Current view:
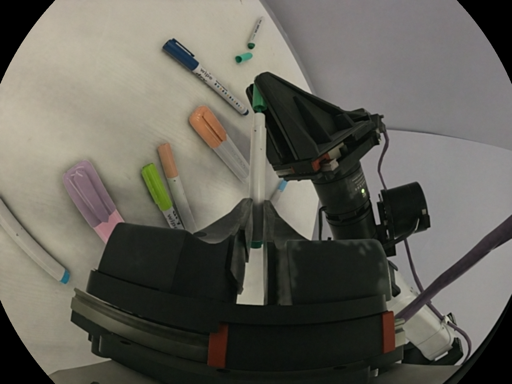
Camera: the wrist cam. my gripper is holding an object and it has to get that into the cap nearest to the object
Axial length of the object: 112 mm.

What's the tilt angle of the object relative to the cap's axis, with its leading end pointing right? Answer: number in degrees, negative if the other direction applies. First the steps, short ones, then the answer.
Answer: Leading end at [259, 108]
50 mm back along its center line: [257, 166]
If it were straight, that would be at [256, 167]
The difference has a component of 0.8 px right
At about 1.29 px/mm, that's 0.8 / 1.29 = 0.6 mm
Its tail end leans asin(0.6 / 50) = 1° that way, so its leading end points left
Answer: -1

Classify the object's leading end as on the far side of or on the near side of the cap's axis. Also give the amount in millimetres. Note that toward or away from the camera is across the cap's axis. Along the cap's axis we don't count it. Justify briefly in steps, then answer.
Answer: Leading end at [259, 108], cap at [259, 107]
Gap along the axis ≈ 0.7 mm
Pushed straight in, it lands at [259, 107]
Its miss has a component of 0.0 px to the near side
Scale that way ≈ 0.49 px/mm
Offset = 0.0 / 0.49 = 0.0 mm
Answer: 0.0 mm

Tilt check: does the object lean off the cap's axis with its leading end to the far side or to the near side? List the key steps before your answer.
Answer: If it were straight, the object would be seen about 65° from end-on
It's seen about 61° from end-on
Its tail end leans 65 - 61 = 4° to the near side, so its leading end points to the far side
Answer: Far side
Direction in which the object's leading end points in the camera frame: [0.03, -1.00, 0.06]
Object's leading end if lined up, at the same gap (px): [259, 108]
